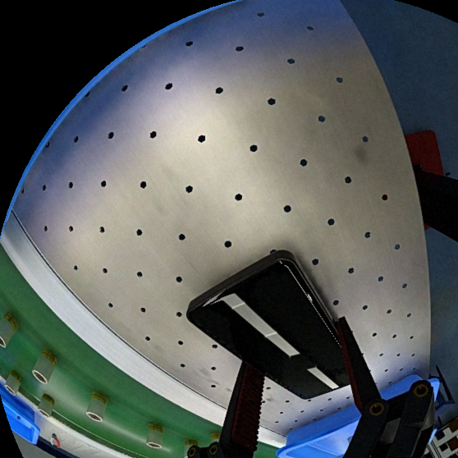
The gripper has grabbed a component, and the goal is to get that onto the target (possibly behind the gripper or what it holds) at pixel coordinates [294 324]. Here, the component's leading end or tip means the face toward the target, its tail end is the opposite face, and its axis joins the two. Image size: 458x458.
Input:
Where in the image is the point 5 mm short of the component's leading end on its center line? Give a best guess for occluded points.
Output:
[298, 353]

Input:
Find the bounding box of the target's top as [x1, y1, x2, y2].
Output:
[26, 18, 430, 431]

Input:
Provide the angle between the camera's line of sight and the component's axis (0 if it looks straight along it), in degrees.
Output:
56 deg

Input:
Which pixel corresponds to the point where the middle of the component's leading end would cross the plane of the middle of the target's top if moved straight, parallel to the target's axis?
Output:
[294, 336]

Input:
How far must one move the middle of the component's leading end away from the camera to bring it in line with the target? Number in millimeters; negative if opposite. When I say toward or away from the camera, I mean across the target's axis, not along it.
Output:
-12.6

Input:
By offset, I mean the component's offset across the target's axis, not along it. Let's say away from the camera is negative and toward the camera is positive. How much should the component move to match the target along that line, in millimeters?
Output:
+12.6 mm

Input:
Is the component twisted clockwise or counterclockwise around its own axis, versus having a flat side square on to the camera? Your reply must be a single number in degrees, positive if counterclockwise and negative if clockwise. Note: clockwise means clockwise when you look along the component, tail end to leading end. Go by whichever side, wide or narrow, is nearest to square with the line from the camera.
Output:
21

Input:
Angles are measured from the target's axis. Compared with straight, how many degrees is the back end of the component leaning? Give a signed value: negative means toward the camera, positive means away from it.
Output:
+7°

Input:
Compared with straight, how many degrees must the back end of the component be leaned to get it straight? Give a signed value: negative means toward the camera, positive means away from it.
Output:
-7°

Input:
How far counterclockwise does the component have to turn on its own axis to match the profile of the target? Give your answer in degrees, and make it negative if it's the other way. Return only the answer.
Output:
-1
